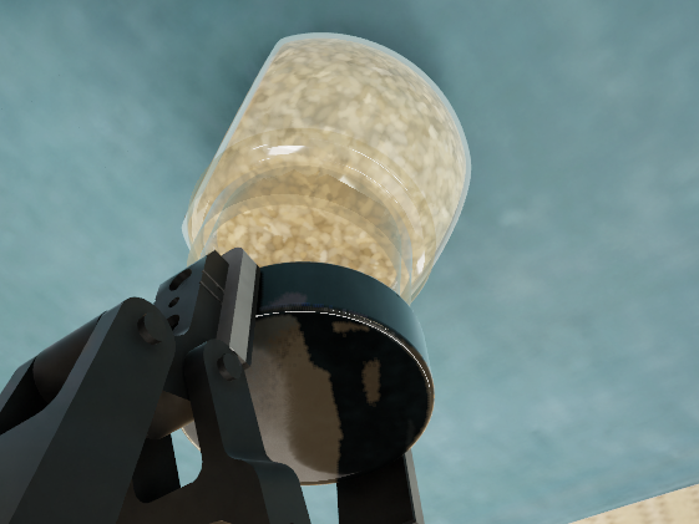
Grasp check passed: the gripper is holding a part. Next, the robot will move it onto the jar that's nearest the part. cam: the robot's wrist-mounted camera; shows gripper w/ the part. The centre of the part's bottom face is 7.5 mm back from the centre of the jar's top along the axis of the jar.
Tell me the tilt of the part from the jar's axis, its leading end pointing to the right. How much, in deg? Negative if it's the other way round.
-7
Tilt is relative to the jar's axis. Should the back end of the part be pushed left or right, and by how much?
Left, 7°
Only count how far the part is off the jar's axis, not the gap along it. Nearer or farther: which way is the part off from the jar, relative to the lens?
Farther
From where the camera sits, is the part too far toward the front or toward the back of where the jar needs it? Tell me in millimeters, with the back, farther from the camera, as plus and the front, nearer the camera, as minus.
+16 mm
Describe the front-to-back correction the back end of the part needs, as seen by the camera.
Leaning away from the camera
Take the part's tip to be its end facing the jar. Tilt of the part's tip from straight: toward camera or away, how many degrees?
Away, 2°
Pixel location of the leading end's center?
(305, 357)
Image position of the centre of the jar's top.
(297, 293)
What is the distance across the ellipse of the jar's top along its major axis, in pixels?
227 px
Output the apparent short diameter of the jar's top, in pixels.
172 px
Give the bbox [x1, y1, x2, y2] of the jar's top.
[187, 195, 409, 372]
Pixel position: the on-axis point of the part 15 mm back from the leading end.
(304, 398)
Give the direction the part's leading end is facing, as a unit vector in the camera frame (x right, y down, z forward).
[-0.01, -0.60, 0.80]
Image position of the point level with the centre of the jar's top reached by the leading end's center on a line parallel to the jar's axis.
(309, 338)
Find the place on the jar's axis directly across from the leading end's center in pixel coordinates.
(292, 310)
